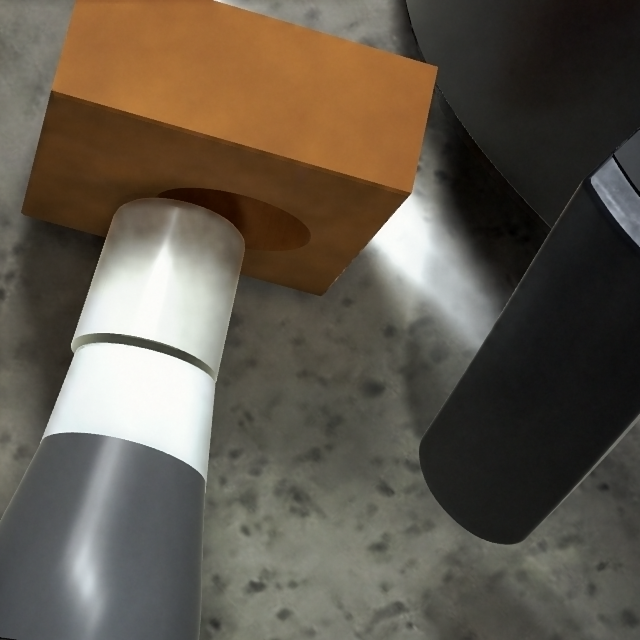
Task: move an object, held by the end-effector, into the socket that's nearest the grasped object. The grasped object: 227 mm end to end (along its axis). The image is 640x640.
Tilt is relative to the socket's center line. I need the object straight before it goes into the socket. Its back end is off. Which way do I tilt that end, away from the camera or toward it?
Away from the camera.
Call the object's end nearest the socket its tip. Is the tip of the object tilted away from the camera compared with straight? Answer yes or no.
yes
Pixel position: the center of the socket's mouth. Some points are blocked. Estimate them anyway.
(232, 220)
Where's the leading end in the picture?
(181, 223)
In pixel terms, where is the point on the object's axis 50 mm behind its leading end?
(131, 425)
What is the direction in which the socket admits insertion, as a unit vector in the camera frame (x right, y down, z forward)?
[0.20, -0.93, 0.29]
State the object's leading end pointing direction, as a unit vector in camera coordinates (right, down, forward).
[0.20, -0.91, 0.37]
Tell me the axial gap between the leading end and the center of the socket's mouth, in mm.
3 mm
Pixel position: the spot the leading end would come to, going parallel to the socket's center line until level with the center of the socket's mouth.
(185, 210)
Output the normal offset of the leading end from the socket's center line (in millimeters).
11 mm
